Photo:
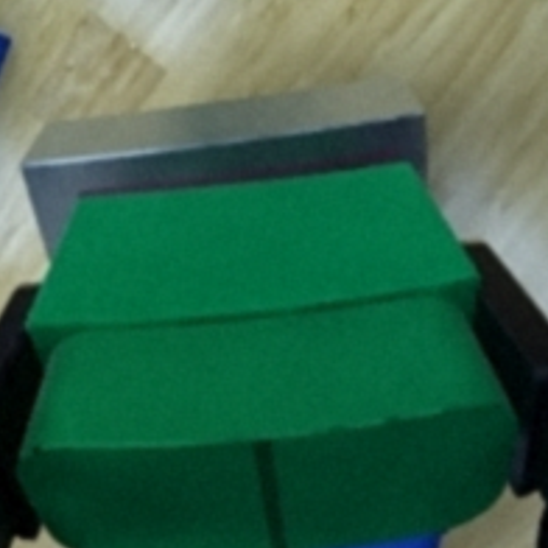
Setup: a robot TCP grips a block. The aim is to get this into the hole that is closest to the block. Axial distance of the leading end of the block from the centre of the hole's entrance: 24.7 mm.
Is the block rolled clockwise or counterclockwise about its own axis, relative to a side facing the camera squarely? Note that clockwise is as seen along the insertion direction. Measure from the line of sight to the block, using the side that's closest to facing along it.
counterclockwise
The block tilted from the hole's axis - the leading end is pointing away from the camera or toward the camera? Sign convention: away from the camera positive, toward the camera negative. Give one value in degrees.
1
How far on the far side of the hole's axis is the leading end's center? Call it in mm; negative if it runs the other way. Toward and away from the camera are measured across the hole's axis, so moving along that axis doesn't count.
-13.5
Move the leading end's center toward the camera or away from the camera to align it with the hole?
away
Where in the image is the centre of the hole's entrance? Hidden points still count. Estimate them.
[248, 241]
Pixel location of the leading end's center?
[251, 253]
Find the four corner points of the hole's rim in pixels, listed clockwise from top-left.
[101, 199], [378, 162], [383, 274], [131, 307]
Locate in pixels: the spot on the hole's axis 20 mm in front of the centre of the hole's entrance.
[253, 293]
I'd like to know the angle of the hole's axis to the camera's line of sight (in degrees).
33
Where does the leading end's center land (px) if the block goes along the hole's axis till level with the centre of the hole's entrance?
[246, 192]
